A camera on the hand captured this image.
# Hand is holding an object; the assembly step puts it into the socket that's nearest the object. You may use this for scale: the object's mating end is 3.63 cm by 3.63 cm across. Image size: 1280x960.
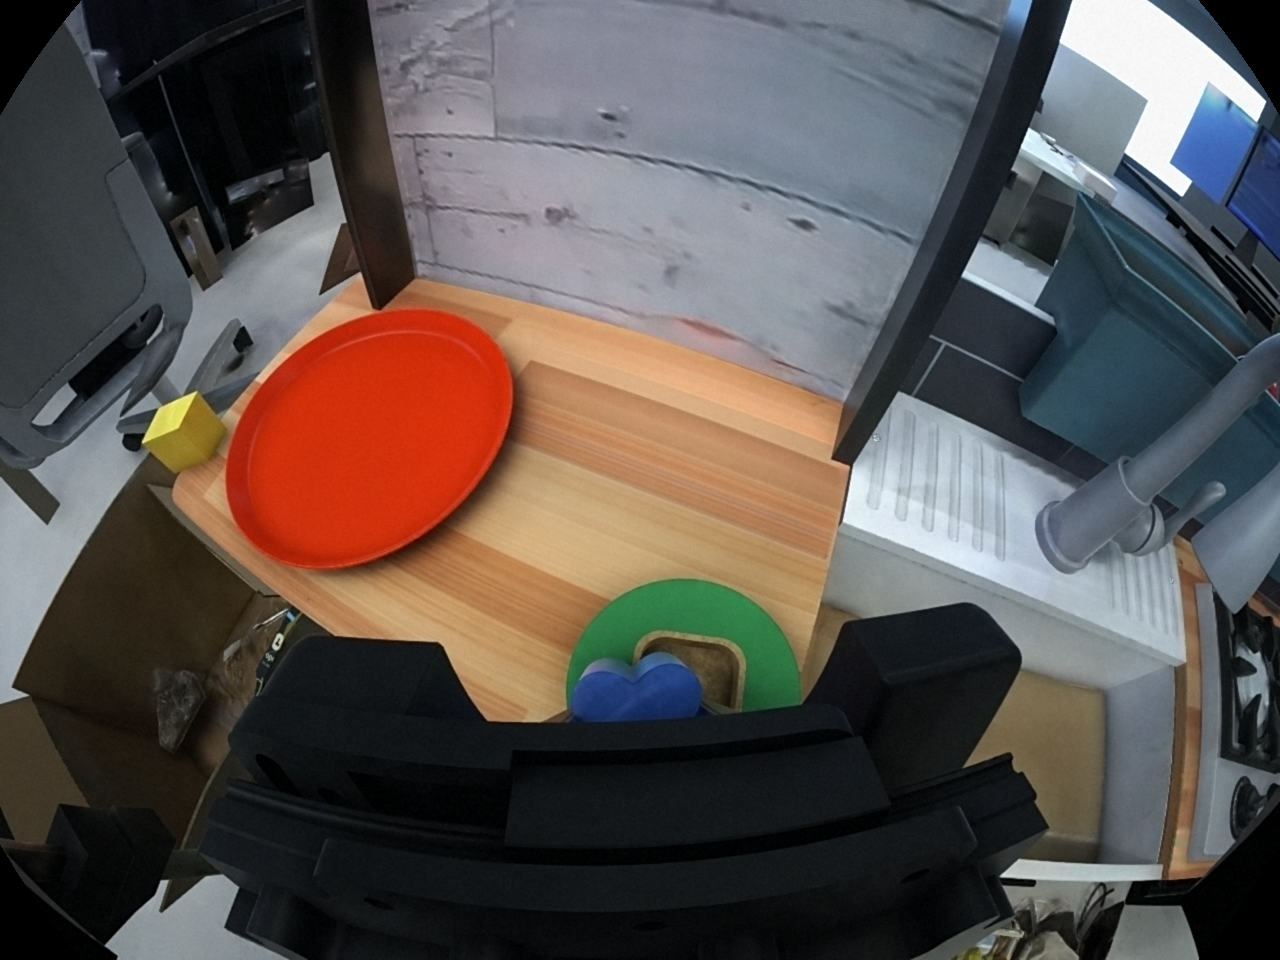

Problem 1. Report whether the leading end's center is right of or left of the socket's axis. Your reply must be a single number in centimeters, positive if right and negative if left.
-1.85
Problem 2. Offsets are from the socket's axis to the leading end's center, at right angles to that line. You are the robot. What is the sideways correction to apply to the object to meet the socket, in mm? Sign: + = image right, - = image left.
+18.5 mm
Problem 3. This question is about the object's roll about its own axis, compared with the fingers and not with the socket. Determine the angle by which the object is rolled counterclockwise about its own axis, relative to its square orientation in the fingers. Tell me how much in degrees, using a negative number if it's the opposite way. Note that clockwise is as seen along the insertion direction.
3
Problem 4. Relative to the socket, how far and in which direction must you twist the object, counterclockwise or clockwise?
Twist it 16° clockwise.
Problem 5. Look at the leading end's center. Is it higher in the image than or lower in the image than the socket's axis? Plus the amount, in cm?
Lower, 0.70 cm
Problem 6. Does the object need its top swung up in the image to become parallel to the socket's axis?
Yes
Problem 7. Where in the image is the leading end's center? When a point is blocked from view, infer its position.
[637, 705]
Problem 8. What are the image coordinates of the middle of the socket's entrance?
[687, 688]
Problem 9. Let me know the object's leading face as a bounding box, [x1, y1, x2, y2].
[579, 649, 694, 758]
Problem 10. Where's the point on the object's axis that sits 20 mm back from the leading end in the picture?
[638, 716]
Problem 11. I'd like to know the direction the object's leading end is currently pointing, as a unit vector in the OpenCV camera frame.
[-0.02, 0.25, 0.97]
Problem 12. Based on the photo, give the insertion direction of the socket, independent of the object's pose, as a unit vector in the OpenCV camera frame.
[-0.05, 0.53, 0.85]
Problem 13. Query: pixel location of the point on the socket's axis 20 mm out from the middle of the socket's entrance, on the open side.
[695, 679]
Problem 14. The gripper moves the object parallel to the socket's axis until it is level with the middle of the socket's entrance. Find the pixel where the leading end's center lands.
[636, 707]
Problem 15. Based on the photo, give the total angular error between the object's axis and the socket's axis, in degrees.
17°
